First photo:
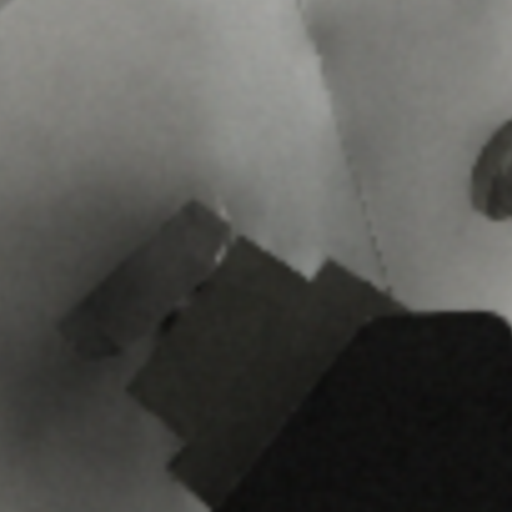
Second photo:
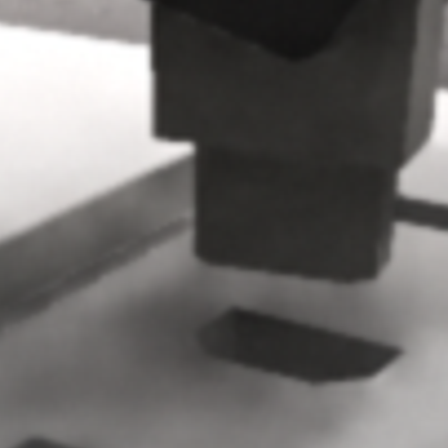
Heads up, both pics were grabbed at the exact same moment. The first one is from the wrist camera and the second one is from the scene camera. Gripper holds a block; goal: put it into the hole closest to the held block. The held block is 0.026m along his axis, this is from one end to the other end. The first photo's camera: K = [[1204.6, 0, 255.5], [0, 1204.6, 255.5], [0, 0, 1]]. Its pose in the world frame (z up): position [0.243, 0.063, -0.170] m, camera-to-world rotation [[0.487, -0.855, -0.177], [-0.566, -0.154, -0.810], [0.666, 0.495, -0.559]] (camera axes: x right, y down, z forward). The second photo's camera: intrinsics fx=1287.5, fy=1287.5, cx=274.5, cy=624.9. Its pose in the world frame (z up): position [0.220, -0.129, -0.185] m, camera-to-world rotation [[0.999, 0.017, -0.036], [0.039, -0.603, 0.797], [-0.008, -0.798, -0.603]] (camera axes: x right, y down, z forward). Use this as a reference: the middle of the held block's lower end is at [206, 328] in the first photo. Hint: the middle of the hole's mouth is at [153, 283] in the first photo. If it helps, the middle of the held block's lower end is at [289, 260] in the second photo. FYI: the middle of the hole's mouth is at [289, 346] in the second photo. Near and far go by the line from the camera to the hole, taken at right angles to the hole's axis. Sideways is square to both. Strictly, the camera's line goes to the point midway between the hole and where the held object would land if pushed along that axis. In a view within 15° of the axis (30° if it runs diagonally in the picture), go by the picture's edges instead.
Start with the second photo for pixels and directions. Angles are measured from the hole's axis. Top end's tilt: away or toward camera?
away

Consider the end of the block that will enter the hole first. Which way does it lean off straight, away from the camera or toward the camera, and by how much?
Toward the camera, 4°

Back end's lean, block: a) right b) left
a

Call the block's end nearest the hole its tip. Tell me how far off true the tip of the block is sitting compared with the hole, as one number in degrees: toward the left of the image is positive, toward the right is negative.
3°
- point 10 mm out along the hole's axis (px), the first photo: [224, 341]
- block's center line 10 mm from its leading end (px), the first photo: [282, 386]
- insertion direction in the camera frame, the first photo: [-0.67, -0.49, 0.56]
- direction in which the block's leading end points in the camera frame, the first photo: [-0.65, -0.44, 0.62]
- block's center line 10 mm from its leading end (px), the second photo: [295, 141]
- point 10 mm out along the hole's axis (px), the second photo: [288, 238]
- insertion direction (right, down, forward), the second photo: [0.01, 0.80, 0.60]
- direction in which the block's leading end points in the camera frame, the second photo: [-0.04, 0.84, 0.55]
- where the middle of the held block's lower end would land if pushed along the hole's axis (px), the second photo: [289, 344]
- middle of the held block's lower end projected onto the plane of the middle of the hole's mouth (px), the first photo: [150, 282]
